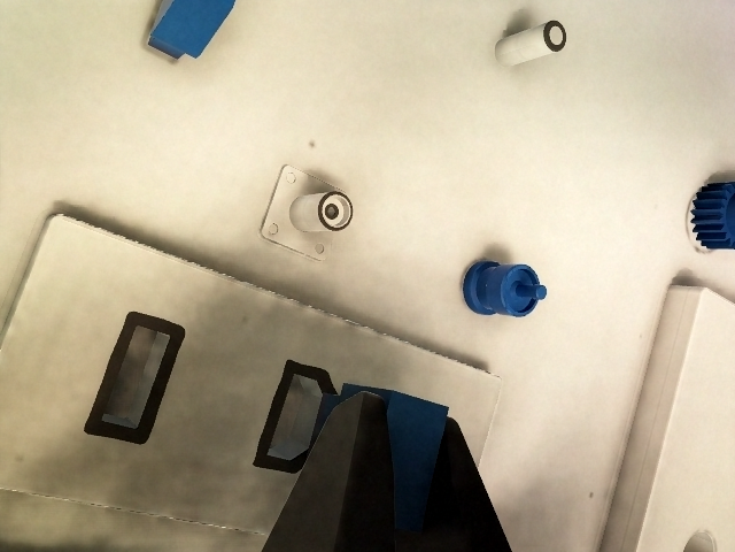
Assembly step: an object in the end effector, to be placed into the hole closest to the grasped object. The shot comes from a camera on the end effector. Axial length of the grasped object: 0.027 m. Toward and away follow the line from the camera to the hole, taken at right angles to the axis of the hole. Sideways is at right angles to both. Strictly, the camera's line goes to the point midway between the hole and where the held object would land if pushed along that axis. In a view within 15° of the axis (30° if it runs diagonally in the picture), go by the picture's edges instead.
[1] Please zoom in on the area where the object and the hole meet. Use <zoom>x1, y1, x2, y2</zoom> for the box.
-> <zoom>250, 290, 500, 540</zoom>
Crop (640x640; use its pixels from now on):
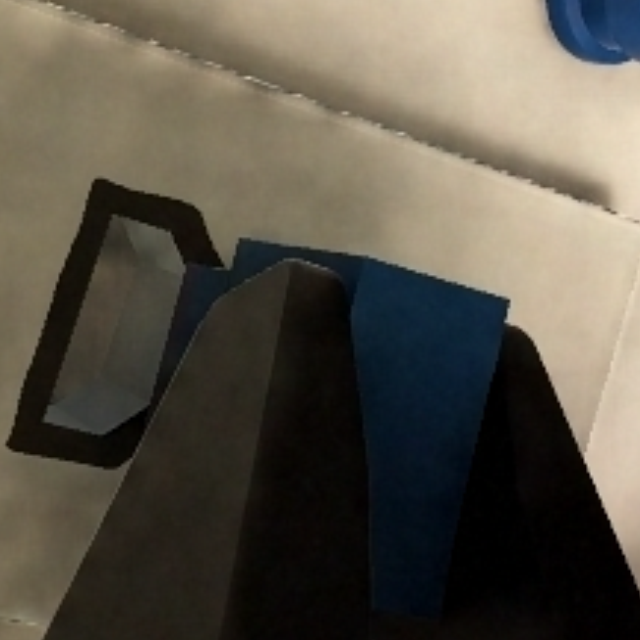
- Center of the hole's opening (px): x=127, y=331
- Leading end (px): x=203, y=380
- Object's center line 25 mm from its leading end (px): x=385, y=434
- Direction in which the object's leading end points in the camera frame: [-0.51, 0.06, 0.86]
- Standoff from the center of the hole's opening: 20.0 mm
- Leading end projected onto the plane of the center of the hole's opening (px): x=94, y=324
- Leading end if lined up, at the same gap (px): x=239, y=386
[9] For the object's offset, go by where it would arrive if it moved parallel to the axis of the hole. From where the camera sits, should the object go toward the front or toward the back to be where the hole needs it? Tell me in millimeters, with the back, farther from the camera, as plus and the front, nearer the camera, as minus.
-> +3.1 mm
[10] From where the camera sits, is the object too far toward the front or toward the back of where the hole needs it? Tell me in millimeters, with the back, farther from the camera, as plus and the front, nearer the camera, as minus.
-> -3.1 mm
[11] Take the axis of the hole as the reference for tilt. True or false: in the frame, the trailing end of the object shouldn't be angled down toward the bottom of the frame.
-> False
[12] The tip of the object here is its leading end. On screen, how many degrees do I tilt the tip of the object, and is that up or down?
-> 5°, up
